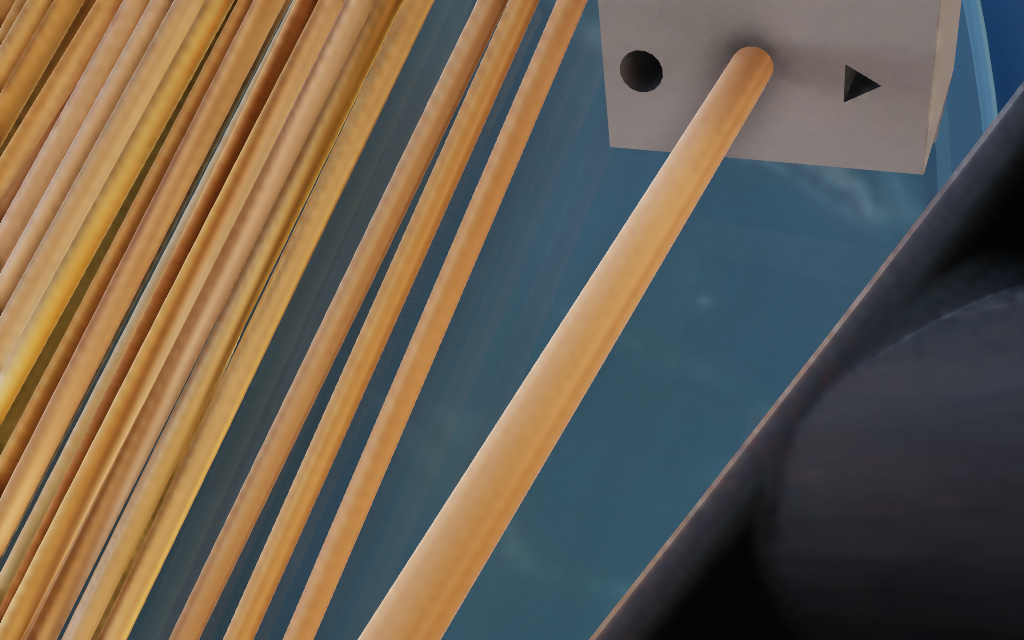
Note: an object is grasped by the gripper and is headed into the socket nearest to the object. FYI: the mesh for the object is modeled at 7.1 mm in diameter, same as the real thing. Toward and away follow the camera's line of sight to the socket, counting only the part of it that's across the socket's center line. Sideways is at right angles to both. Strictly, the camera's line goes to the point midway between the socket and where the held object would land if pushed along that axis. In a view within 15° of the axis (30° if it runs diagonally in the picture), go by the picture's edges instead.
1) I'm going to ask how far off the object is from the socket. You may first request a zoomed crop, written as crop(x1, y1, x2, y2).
crop(670, 0, 850, 180)
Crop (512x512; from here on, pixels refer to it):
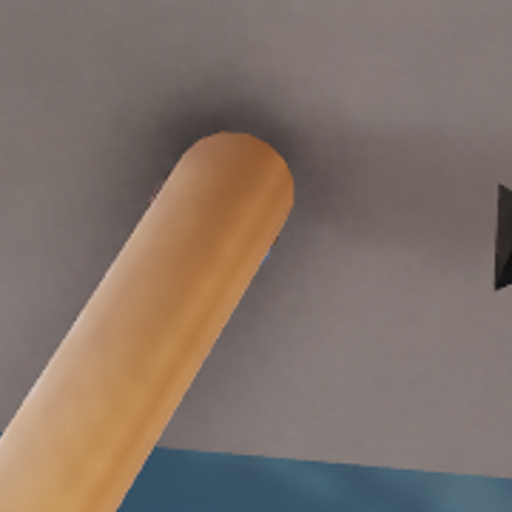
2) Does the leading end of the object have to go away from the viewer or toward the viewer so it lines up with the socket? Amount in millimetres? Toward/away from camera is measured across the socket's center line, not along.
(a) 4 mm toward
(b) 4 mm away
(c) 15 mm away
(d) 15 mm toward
b
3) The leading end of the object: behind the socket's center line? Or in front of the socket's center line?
In front
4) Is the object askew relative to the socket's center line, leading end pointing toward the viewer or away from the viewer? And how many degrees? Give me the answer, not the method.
1° toward
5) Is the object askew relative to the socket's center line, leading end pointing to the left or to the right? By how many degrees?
0°
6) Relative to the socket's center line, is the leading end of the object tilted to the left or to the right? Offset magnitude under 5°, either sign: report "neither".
neither
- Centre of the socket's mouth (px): (212, 221)
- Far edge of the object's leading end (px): (207, 233)
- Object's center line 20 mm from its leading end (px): (140, 340)
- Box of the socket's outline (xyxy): [148, 158, 278, 282]
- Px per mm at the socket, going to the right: 16.6
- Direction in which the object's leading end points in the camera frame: [0.41, -0.58, 0.70]
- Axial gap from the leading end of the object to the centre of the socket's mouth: 3 mm
